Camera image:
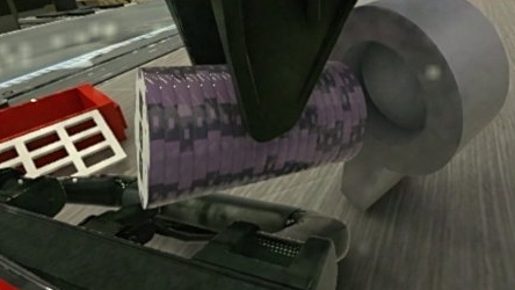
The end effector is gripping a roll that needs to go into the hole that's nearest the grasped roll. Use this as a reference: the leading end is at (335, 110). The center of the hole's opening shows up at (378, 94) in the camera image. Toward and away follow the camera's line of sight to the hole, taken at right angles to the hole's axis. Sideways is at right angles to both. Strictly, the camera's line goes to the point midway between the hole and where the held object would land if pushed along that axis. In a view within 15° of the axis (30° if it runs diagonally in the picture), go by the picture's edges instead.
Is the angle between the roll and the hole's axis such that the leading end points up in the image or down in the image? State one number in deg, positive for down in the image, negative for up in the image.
17
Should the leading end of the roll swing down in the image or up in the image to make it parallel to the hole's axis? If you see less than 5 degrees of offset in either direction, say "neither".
Up
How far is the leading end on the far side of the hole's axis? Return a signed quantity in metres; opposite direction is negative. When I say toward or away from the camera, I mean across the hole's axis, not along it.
0.0136
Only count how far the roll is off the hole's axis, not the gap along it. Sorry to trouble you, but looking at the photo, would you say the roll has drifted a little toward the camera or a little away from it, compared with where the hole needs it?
away
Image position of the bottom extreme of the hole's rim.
(407, 144)
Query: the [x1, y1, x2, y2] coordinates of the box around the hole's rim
[339, 40, 426, 146]
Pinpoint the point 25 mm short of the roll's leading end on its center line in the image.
(277, 118)
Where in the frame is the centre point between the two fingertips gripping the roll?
(272, 104)
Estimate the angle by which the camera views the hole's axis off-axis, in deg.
48 degrees
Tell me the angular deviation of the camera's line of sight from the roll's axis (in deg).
56 degrees
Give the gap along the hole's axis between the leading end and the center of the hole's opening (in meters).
0.0118 m
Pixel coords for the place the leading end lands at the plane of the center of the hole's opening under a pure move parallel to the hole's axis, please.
(356, 99)
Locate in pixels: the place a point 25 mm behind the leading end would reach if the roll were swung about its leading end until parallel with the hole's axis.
(283, 139)
